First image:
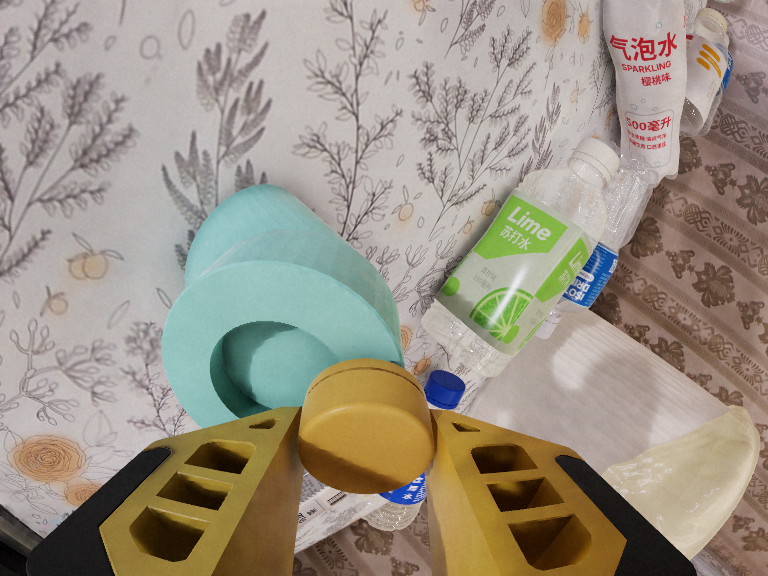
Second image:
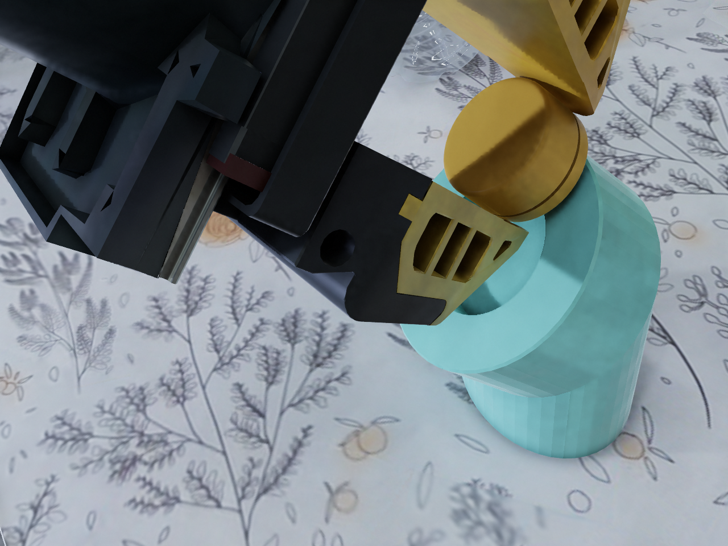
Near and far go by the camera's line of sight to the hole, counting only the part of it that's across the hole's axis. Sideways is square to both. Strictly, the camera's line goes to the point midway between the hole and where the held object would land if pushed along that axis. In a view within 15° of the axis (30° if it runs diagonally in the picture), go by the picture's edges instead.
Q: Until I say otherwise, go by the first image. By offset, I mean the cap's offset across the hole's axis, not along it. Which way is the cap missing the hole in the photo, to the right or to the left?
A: It's missing it to the right.

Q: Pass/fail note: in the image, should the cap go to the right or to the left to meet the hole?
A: To the left
